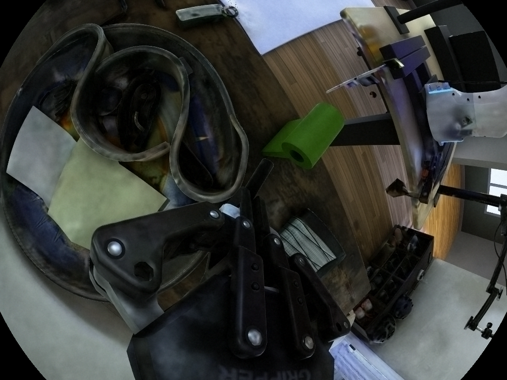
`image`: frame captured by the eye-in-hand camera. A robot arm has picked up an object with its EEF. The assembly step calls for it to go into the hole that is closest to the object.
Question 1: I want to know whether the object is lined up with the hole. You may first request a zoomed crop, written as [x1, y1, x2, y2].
[220, 100, 330, 210]
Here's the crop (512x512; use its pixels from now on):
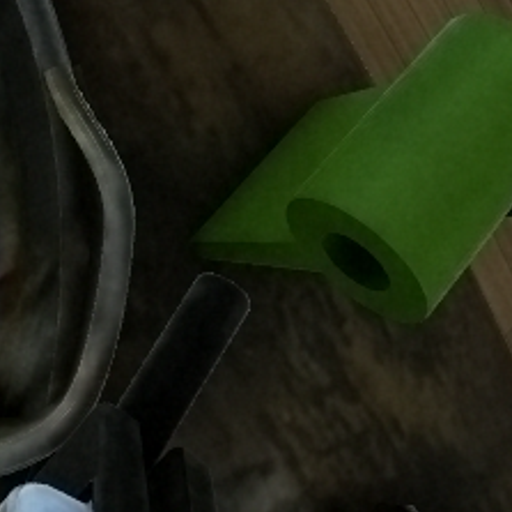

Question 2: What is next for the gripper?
Tilt the object's rear end 9 degrees to the left, pivoting on its leading end. Move the object 13.7 mm to the right and 4.5 mm away from the viewer. Then guide it straight in.
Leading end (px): [228, 285]
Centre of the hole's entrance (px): [355, 262]
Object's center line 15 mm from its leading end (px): [180, 362]
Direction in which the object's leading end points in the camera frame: [0.53, -0.85, 0.07]
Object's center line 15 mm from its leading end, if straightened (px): [168, 353]
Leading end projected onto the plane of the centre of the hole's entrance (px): [300, 202]
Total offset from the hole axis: 14.4 mm
